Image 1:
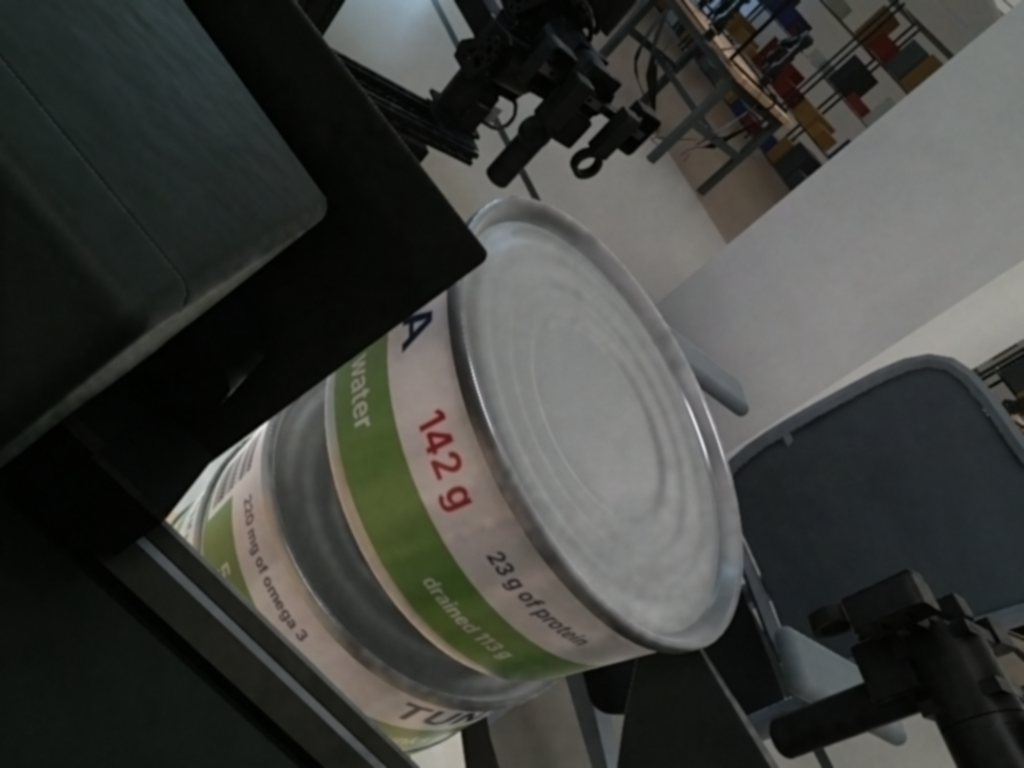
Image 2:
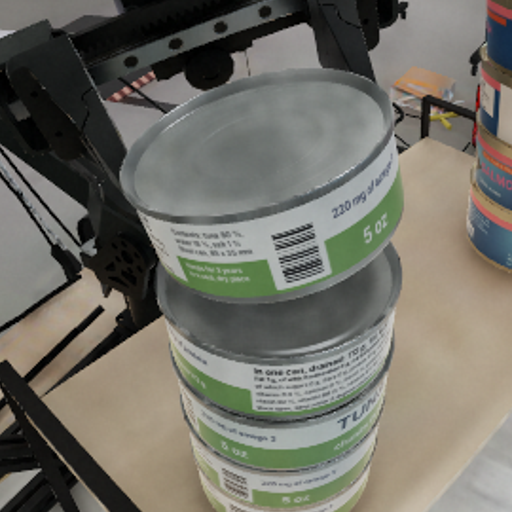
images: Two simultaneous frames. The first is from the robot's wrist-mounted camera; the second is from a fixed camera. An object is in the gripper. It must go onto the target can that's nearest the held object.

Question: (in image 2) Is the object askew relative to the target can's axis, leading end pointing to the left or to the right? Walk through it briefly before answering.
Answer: Leading end at (280, 220)
30 mm back along its center line: (256, 143)
If it were straight, that would be at (275, 141)
The difference has a component of 19.1 px to the left
At about 3.29 px/mm, that's 19.1 / 3.29 = 5.8 mm
Its back end leans asin(5.8 / 30) = 11° that way, so its leading end points to the right
So: Right
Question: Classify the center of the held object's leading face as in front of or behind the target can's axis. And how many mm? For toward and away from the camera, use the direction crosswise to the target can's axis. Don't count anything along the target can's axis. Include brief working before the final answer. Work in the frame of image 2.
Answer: Image 2: leading end at (280, 220), target can at (277, 265)
Image 1: leading end at (481, 471), target can at (449, 506)
Let g be the gap along the axis, d the offset away from image 2's camera, and s the offset to the right in image 2
s ≈ 1.9 mm
In image 2 it looks 14.7 mm out along the axis: 0.76 g + 0.65 d = 14.7
In image 1 it looks 9.4 mm out along the axis: 0.76 g - 0.64 d - 0.05 s = 9.4
Solving: g = 15.9 mm, d = 4.0 mm
So: 4.0 mm behind
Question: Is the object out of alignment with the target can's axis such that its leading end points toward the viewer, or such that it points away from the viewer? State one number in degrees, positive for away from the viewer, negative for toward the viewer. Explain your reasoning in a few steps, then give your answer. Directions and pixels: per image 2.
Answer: If it were straight, the object would be seen about 54° from end-on
It's seen about 55° from end-on
Its back end leans 55 - 54 = 1° away from the viewer, so its leading end points toward the viewer
So: -1
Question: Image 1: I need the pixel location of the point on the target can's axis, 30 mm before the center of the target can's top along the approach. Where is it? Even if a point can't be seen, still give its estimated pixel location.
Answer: (540, 433)
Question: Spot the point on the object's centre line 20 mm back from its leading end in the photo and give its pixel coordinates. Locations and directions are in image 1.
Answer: (558, 435)
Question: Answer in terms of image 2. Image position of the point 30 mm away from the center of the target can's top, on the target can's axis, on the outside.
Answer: (273, 192)
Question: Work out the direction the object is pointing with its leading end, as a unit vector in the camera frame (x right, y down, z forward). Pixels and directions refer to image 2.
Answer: [0.37, 0.68, 0.63]
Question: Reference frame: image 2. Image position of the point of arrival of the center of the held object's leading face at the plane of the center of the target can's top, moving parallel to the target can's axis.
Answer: (282, 257)
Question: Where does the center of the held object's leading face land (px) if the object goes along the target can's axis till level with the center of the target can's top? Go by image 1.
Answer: (435, 508)
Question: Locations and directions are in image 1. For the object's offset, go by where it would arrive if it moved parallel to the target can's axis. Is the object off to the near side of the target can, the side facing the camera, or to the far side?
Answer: near
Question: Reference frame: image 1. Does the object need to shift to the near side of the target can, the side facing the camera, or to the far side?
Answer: far
